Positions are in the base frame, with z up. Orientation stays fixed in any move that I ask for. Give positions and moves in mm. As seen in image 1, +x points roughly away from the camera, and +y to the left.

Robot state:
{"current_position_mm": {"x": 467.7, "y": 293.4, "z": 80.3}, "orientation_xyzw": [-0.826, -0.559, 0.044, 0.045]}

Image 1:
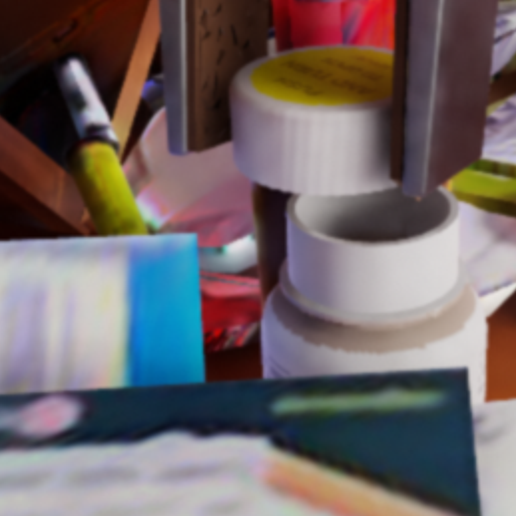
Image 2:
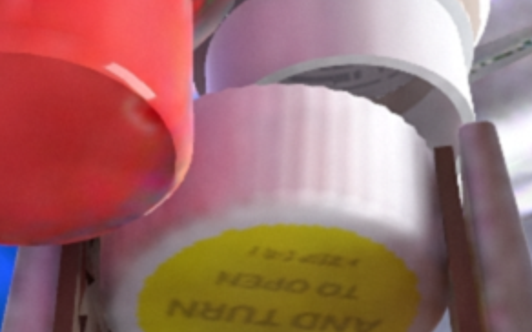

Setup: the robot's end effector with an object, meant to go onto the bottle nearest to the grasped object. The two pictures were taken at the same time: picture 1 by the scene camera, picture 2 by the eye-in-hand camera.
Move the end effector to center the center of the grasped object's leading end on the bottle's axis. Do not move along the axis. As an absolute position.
{"x": 462.1, "y": 286.5, "z": 80.3}
